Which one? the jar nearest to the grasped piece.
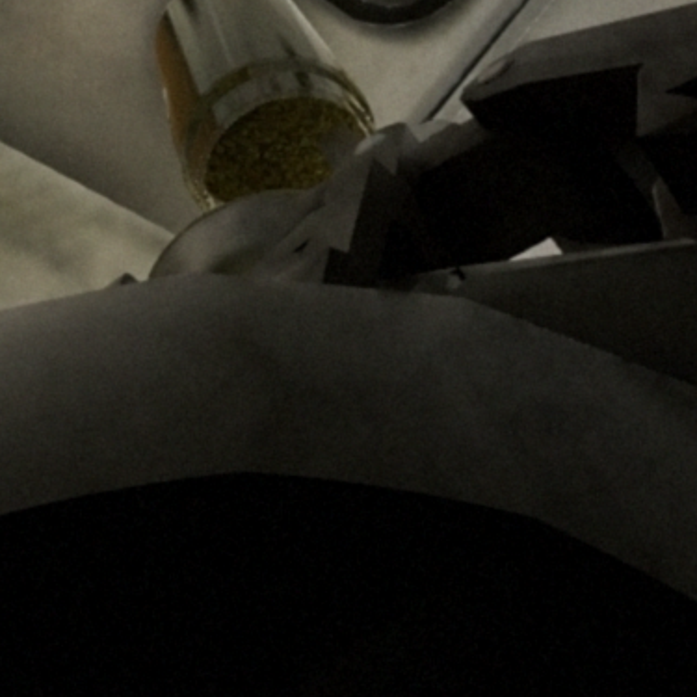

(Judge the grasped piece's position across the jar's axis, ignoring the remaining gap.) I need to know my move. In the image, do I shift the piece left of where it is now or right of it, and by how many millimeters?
Right of it, 11.8 mm
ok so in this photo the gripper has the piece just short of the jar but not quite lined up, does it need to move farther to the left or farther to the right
farther to the right
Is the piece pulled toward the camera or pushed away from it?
pushed
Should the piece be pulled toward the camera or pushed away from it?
pulled
